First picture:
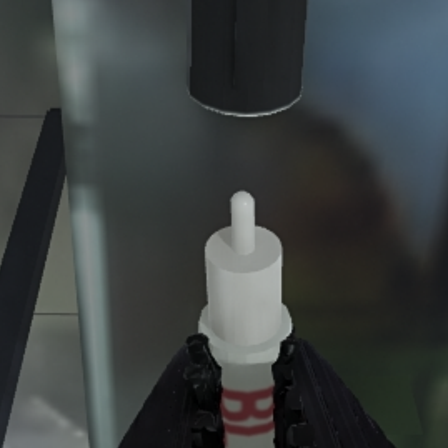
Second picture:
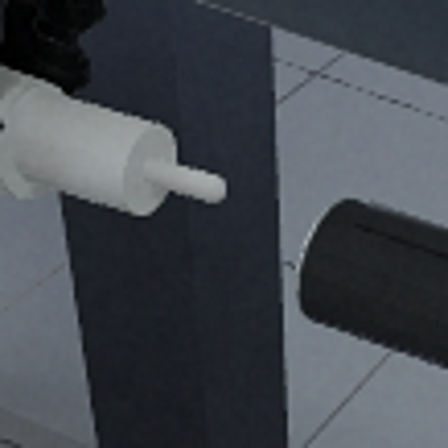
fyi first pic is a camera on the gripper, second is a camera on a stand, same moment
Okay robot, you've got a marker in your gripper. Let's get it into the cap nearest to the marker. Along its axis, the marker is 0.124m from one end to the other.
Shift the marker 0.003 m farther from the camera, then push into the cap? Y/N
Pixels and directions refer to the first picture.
No. Swing the marker's back end 3 degrees left, pivoting on its leading end. Then make that move, and slide it straight in.
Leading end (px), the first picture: (242, 193)
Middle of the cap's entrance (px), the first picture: (244, 89)
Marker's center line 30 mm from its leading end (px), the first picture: (247, 409)
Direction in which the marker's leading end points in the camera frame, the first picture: [-0.05, -0.82, -0.57]
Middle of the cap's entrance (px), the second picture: (328, 257)
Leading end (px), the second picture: (224, 192)
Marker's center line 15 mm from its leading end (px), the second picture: (56, 142)
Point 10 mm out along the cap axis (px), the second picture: (219, 217)
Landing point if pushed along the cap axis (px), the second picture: (327, 229)
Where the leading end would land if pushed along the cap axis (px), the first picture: (246, 104)
